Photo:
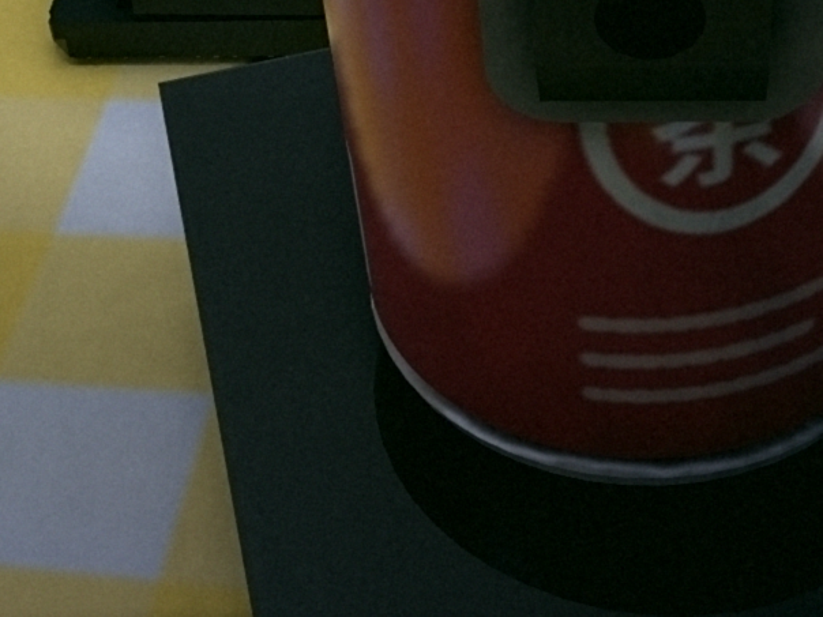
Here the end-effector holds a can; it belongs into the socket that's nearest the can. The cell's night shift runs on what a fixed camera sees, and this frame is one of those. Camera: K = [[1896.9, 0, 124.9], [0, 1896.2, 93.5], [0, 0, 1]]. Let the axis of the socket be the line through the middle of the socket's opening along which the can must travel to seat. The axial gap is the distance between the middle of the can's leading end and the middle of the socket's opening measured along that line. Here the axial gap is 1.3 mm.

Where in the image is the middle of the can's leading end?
[634, 280]

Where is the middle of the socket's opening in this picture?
[652, 377]

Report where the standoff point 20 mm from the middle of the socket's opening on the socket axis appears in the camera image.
[650, 224]

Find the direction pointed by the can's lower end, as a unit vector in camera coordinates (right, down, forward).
[0.19, 0.75, 0.63]

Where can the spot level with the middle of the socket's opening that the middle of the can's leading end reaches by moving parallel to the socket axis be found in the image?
[634, 289]

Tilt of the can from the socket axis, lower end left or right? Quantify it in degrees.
right, 1 degree

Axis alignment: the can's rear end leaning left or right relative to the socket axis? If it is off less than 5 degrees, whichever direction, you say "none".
none

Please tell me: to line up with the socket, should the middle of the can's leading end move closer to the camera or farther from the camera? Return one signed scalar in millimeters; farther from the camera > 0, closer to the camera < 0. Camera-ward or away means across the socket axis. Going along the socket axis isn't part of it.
-11

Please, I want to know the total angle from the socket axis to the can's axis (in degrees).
1 degree
